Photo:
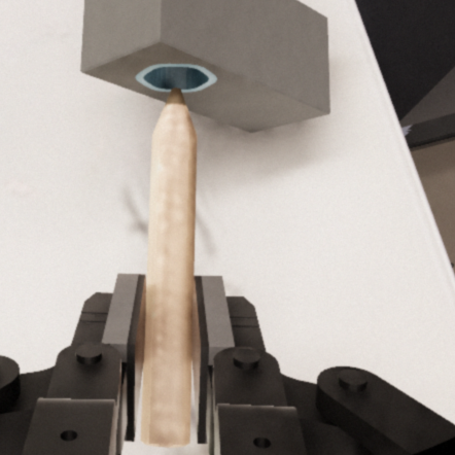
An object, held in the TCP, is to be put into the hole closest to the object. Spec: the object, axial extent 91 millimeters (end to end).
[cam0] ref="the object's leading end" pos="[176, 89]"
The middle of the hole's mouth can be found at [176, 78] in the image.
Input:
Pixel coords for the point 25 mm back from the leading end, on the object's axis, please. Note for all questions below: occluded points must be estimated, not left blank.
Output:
[173, 179]
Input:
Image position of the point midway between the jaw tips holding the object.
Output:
[168, 323]
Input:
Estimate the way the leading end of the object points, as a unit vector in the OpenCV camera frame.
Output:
[0.04, -0.97, 0.23]
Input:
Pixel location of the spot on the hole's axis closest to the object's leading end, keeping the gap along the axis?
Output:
[176, 85]
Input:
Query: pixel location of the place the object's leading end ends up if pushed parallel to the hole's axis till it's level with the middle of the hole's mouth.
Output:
[176, 82]
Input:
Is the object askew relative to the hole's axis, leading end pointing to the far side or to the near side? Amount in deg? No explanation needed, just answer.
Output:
0°
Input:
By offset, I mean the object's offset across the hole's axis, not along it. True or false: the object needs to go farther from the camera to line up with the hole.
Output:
False
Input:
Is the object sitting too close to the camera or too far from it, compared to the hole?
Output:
Too far
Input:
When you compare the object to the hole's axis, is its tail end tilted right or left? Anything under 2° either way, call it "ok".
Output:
ok
